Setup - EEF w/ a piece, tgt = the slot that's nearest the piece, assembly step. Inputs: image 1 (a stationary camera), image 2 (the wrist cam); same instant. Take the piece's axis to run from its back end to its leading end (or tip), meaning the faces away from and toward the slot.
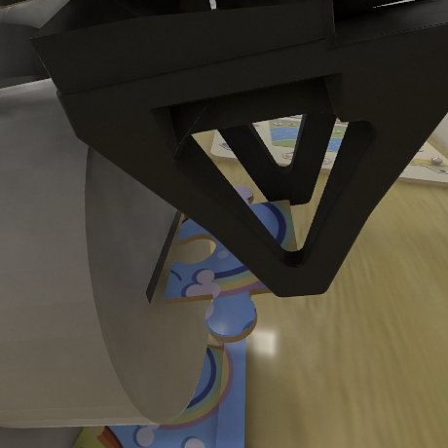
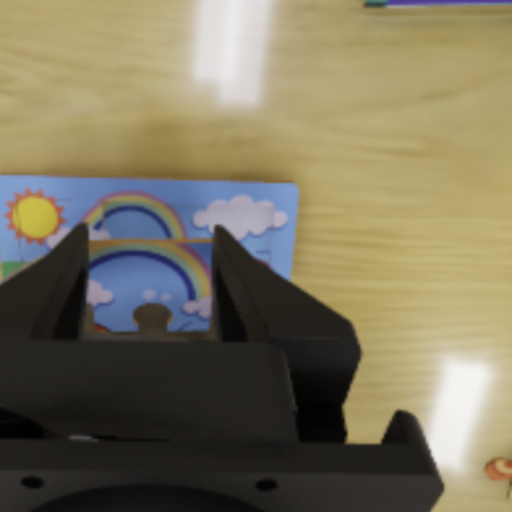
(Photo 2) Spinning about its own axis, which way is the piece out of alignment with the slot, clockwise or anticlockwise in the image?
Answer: It's out anticlockwise.
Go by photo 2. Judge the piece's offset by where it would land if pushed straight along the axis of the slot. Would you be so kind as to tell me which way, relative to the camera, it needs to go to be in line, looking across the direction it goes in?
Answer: Toward the camera
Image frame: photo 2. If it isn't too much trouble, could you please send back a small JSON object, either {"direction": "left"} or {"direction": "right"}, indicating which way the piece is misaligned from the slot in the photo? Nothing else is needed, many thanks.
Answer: {"direction": "right"}
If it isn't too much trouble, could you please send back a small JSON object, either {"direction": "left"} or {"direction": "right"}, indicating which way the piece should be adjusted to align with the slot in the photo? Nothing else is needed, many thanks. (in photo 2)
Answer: {"direction": "left"}
